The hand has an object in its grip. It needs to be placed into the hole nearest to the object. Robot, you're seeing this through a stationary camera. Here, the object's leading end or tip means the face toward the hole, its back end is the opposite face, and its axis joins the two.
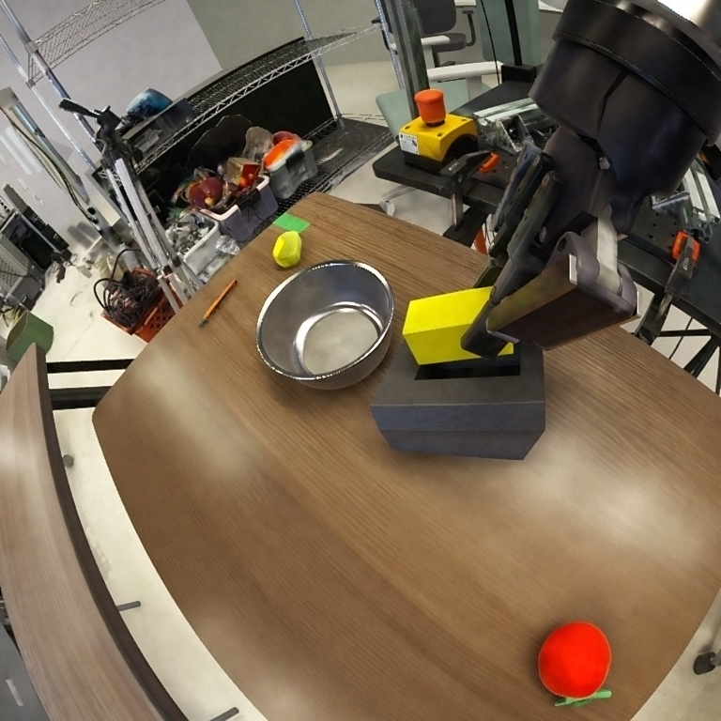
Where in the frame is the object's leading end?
(466, 342)

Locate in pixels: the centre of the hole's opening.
(469, 360)

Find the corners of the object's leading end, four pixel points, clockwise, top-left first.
(425, 332), (512, 319), (514, 354), (419, 365)

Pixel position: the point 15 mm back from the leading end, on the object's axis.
(460, 325)

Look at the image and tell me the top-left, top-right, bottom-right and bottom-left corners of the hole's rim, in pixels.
(426, 349), (521, 342), (520, 375), (413, 380)

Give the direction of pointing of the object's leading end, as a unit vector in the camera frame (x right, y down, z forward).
[0.45, 0.64, 0.62]

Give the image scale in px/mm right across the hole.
1.6

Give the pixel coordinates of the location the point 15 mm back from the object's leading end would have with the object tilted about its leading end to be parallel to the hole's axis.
(461, 321)

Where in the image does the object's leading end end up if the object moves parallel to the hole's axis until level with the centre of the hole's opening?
(469, 355)

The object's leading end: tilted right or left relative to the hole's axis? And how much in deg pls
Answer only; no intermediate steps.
6° right

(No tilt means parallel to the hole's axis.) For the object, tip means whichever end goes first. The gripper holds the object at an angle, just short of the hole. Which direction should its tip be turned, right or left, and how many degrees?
Left, 6 degrees

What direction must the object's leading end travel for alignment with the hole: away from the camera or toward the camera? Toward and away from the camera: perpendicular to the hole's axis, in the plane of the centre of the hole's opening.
Toward

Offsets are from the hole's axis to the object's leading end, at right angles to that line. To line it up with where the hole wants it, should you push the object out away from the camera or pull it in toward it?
Pull in

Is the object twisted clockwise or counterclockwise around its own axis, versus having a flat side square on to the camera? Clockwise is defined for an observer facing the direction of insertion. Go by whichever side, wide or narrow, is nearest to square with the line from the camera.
Clockwise

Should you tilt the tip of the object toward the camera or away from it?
toward

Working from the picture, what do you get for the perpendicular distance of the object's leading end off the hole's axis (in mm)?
6
